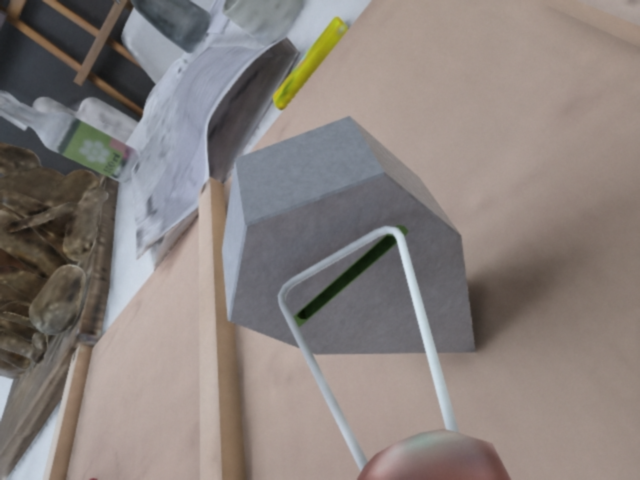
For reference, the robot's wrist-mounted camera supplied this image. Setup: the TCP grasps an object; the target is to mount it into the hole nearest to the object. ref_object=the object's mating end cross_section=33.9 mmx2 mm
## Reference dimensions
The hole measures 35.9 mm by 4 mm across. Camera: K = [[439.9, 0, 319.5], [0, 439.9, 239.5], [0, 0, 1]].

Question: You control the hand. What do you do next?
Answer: Twist the object 16.7° anticlockwise, as seen from its rear end. Move the object 13 mm further from the camera. Then slide it straight in.
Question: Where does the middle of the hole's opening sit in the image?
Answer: (344, 280)
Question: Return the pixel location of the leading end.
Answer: (334, 254)
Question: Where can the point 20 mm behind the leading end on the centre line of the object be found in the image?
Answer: (356, 317)
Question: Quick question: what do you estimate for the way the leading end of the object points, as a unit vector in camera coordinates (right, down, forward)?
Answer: [-0.22, -0.63, 0.74]
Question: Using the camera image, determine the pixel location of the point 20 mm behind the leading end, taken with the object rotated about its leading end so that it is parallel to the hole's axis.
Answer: (357, 317)
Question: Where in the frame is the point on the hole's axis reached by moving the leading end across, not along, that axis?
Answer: (347, 287)
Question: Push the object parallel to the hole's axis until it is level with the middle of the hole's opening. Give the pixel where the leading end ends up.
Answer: (331, 246)
